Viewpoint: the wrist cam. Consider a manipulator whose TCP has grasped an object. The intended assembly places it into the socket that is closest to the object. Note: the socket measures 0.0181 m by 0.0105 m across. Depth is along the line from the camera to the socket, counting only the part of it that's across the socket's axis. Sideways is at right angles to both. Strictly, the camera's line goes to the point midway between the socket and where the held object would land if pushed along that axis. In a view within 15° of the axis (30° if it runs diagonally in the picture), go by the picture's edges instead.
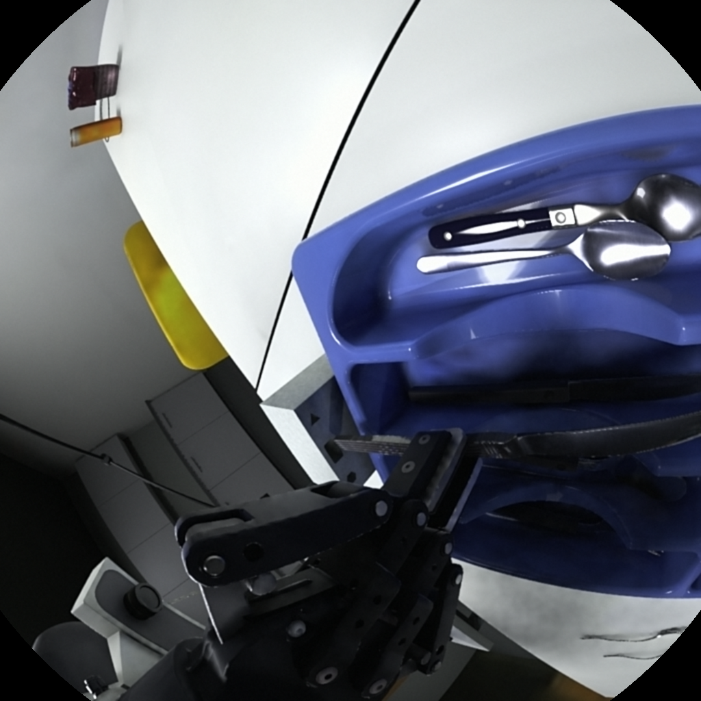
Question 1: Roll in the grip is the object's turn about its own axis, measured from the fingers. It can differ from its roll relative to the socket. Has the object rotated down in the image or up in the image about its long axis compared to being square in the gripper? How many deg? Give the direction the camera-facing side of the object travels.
Down, 5°
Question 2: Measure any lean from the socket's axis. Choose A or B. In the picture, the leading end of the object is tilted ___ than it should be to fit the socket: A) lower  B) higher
A
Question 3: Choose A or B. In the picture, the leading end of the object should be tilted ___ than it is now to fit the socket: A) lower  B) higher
B
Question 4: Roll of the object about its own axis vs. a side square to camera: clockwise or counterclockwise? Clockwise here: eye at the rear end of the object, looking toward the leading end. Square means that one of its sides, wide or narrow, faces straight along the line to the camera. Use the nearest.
Clockwise
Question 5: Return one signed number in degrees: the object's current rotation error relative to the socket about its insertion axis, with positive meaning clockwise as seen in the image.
-10
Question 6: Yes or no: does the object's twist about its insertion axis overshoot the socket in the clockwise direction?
No
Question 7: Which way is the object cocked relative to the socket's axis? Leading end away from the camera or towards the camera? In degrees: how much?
Away, 8°
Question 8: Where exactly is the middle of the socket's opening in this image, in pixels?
[334, 450]
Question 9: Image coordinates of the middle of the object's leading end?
[339, 442]
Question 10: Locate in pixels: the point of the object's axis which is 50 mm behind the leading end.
[390, 445]
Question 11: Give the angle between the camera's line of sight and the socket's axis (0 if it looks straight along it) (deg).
40°
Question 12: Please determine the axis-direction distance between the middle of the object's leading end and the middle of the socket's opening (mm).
7 mm
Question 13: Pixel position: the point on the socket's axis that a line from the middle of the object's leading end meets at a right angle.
[340, 452]
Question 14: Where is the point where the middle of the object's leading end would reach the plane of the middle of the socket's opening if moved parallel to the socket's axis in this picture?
[333, 441]
